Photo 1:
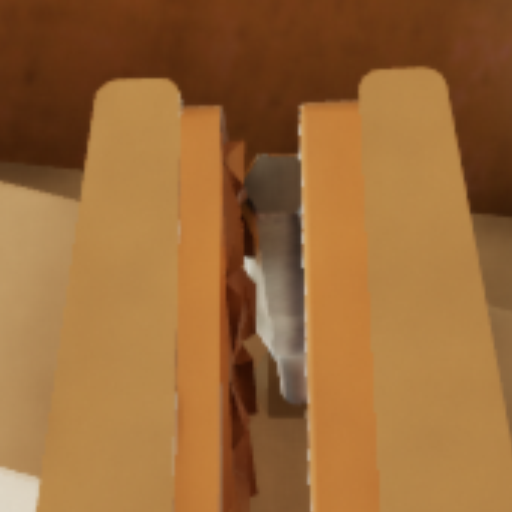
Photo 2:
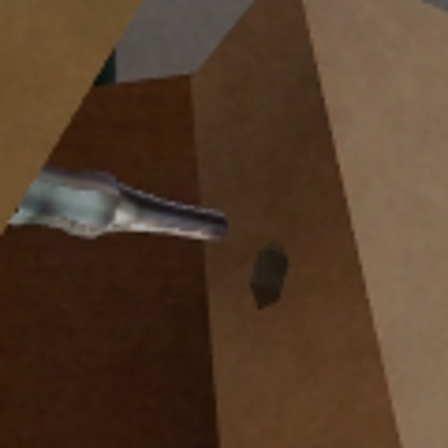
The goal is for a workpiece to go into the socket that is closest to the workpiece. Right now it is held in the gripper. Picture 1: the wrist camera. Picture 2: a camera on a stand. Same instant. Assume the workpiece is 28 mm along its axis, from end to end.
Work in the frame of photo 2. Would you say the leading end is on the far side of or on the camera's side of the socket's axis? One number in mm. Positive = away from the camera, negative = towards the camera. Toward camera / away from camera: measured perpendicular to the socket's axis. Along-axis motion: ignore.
-1.5

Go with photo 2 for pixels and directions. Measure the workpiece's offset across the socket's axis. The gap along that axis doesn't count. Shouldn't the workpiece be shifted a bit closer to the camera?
No

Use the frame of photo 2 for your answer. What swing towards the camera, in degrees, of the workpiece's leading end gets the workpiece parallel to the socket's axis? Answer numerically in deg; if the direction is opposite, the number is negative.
+3

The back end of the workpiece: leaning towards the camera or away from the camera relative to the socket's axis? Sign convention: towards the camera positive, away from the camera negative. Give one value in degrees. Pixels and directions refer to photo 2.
+3

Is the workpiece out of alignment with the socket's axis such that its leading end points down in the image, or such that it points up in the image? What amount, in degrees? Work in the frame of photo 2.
up, 3°

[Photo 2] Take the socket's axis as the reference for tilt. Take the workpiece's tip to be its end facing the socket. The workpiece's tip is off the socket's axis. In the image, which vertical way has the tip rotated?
Up
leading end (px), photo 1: (298, 391)
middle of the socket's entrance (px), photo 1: (290, 382)
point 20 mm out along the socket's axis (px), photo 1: (296, 254)
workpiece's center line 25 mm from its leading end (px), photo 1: (280, 211)
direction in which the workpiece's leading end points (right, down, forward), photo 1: [0.09, 0.59, 0.80]
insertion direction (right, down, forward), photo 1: [0.03, 0.58, 0.81]
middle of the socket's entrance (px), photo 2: (268, 273)
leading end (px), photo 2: (222, 227)
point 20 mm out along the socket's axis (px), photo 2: (35, 222)
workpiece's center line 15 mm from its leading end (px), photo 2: (41, 194)
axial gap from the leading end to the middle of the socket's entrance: 6.0 mm
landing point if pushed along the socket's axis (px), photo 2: (285, 242)
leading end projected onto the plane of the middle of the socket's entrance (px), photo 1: (296, 424)

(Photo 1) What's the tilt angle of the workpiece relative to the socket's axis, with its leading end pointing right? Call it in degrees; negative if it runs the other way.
+4

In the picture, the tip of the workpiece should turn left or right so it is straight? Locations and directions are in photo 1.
left
